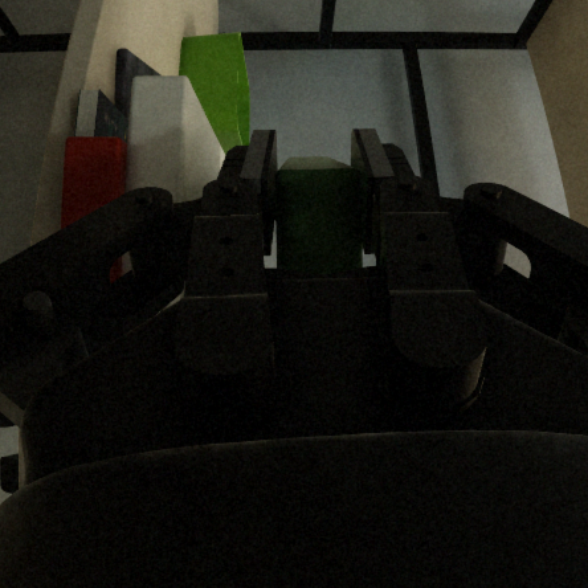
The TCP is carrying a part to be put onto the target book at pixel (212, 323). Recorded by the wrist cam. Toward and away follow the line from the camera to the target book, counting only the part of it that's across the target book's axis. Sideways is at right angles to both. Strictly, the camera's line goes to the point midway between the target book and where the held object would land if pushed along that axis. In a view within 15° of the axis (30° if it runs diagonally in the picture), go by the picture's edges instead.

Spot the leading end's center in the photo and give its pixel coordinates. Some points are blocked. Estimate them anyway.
(287, 370)
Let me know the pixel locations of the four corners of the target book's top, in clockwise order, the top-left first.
(189, 73), (227, 157), (233, 461), (199, 579)
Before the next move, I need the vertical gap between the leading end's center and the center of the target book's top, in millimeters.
35.7 mm
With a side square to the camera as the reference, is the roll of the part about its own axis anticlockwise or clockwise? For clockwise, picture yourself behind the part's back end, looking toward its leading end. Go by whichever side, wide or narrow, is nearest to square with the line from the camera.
anticlockwise
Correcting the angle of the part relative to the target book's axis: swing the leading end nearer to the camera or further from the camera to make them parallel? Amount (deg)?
nearer, 1 deg
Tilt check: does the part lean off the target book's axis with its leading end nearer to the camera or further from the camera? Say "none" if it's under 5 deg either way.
none
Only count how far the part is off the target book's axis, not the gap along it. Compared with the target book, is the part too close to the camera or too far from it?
Too close
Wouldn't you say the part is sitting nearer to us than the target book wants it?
Yes
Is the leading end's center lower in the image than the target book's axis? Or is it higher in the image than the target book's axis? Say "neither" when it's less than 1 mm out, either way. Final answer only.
lower
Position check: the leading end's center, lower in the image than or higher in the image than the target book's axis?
lower
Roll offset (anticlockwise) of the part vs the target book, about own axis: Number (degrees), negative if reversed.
14
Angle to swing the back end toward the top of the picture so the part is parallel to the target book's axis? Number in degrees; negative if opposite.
1
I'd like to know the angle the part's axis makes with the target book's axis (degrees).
2 deg
